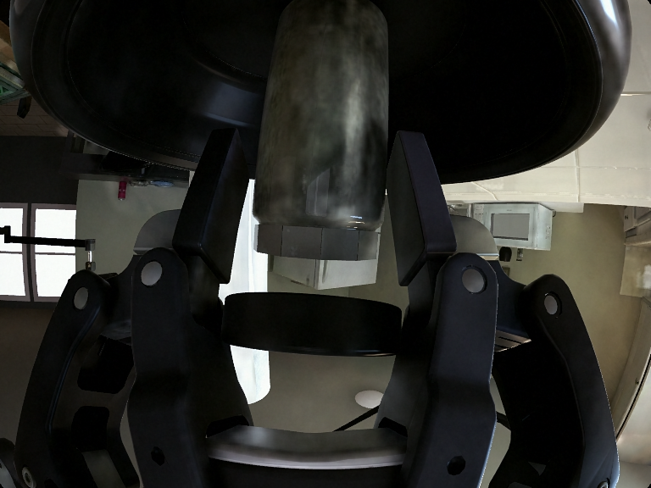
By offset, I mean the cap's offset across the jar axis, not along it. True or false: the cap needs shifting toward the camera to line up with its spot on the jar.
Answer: False
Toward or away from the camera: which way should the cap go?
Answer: Away from the camera
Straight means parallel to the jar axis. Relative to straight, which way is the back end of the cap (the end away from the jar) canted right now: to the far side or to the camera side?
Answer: Camera side
